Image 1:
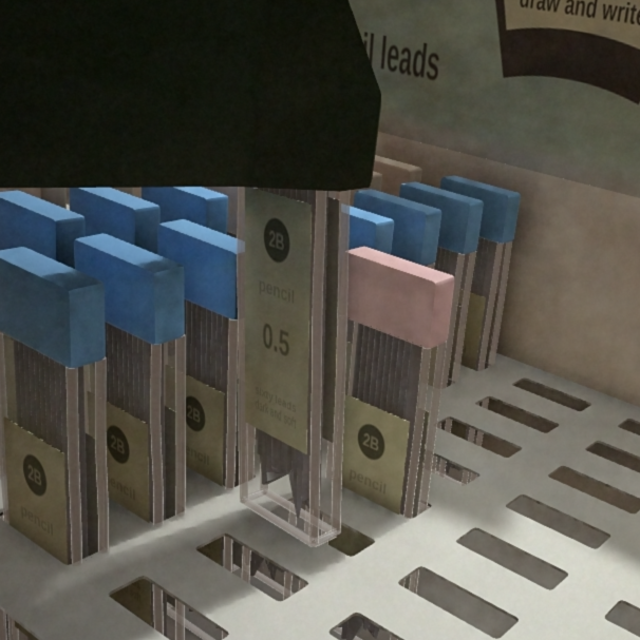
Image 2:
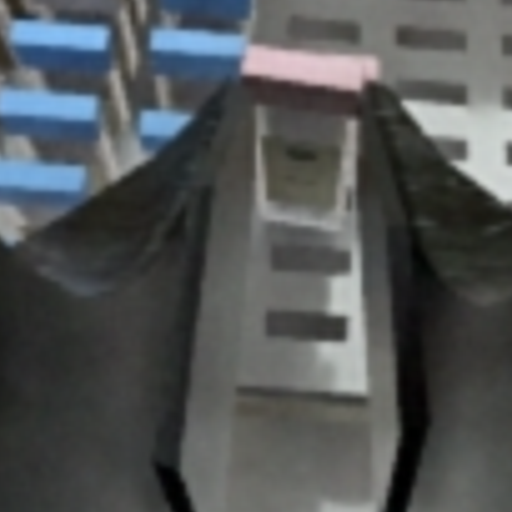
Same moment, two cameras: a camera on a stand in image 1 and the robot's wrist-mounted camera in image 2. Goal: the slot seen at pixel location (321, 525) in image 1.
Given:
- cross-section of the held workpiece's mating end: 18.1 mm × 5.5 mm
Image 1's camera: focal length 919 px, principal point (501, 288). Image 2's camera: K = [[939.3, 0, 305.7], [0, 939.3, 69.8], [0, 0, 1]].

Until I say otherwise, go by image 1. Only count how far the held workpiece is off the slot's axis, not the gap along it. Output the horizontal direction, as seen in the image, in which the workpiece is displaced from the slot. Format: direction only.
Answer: left
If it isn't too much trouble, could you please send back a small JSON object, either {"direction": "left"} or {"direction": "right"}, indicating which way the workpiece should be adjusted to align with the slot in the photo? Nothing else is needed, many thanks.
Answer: {"direction": "right"}
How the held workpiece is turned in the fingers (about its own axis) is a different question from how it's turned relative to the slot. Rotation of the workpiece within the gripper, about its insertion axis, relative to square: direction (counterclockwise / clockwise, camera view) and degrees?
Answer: clockwise, 8°
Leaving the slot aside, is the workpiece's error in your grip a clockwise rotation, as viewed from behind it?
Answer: Yes
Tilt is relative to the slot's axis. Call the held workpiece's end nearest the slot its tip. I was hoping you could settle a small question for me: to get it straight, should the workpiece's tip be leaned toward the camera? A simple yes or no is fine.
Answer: No
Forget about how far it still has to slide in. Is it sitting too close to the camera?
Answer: Yes
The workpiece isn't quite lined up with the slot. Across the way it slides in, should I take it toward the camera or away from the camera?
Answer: away
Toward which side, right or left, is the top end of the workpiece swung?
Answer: left
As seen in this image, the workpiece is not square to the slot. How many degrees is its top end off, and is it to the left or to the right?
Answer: 3 degrees, to the left
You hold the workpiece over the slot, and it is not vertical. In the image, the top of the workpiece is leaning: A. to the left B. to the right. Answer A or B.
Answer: A
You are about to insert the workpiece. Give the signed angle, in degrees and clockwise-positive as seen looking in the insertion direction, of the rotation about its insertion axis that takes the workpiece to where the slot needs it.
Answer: -6°
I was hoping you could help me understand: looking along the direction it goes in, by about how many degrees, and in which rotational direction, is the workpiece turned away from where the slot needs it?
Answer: 6° clockwise
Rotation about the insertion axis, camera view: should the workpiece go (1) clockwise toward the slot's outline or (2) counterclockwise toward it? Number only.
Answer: 2
